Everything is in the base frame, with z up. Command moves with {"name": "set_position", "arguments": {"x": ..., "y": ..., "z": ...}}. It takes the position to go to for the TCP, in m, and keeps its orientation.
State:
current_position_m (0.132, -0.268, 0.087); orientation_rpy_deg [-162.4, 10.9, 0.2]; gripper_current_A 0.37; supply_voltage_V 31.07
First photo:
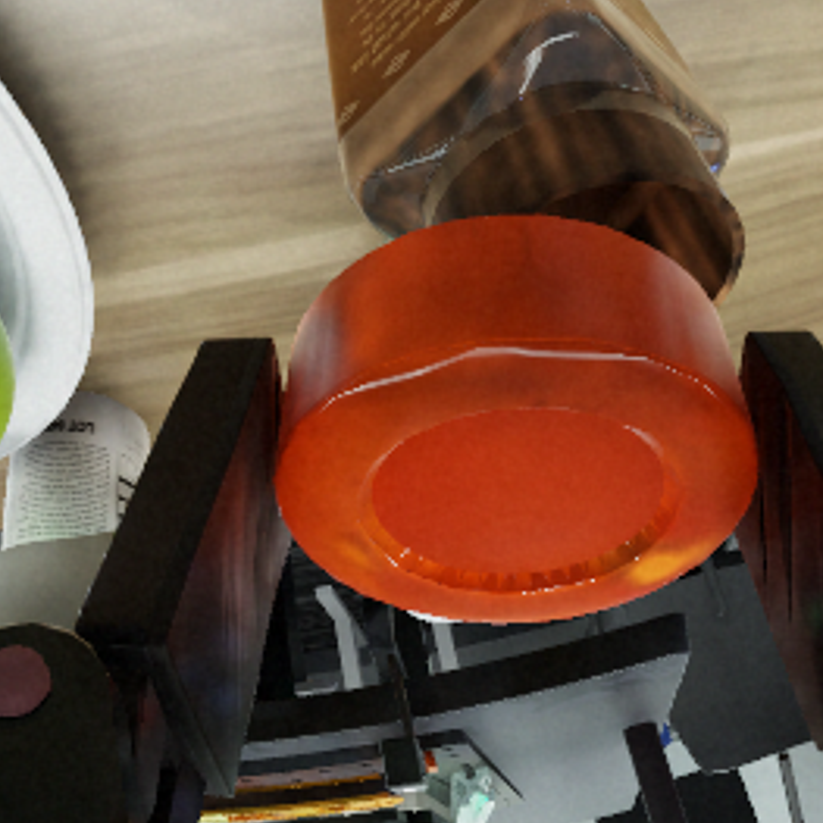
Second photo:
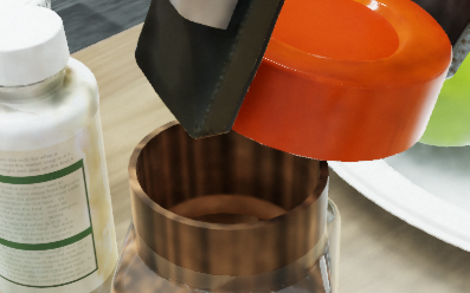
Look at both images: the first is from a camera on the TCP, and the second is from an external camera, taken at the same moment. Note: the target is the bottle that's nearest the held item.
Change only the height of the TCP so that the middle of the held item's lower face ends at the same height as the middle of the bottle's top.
{"name": "set_position", "arguments": {"x": 0.132, "y": -0.268, "z": 0.073}}
